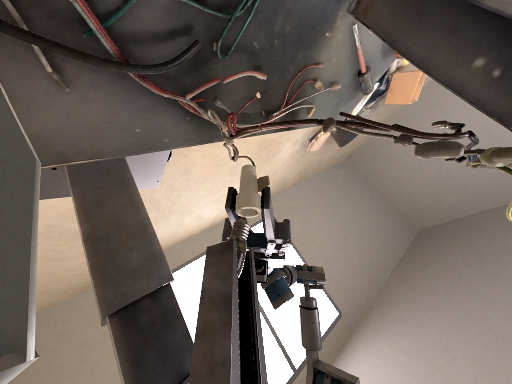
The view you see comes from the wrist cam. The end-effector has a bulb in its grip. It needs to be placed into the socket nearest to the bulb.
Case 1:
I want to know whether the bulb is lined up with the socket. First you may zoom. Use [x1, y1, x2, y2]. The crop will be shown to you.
[200, 160, 300, 260]
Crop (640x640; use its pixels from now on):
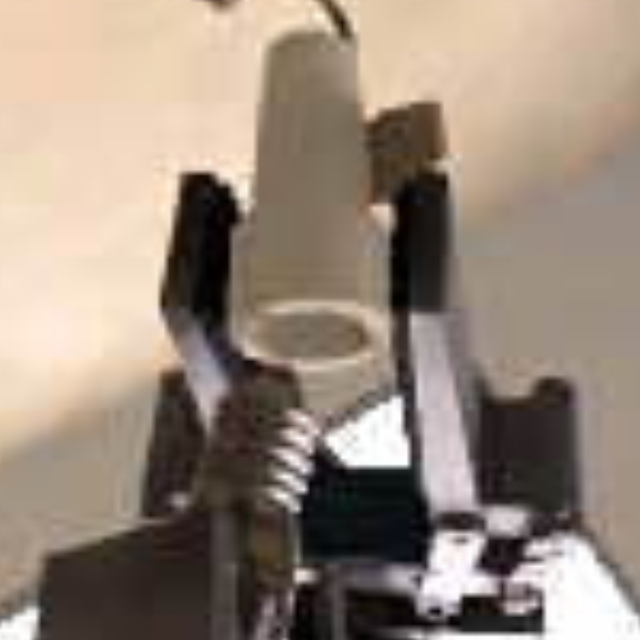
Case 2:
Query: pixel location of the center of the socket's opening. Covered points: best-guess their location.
(310, 337)
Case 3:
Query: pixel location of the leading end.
(276, 378)
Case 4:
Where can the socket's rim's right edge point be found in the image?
(369, 337)
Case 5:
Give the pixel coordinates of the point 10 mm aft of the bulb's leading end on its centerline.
(256, 453)
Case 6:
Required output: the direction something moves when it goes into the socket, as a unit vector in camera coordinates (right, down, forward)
[-0.02, -0.84, 0.54]
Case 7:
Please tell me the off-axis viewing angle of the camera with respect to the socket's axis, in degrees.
64.3
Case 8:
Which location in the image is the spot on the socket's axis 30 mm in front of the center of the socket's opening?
(309, 576)
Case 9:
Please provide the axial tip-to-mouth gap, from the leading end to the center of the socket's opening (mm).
5.1
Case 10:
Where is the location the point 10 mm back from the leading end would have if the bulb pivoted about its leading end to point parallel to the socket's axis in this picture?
(275, 454)
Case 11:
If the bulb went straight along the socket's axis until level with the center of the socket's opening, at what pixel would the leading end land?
(277, 342)
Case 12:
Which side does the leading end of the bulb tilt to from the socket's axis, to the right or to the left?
Right
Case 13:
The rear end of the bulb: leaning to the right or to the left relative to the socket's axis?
Left
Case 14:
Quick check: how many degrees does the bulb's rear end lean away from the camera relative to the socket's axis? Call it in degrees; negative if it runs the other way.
+4.0
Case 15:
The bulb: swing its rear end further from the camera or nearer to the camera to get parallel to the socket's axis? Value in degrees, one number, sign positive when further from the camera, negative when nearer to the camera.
-4.0
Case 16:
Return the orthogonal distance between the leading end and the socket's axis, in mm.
4.5
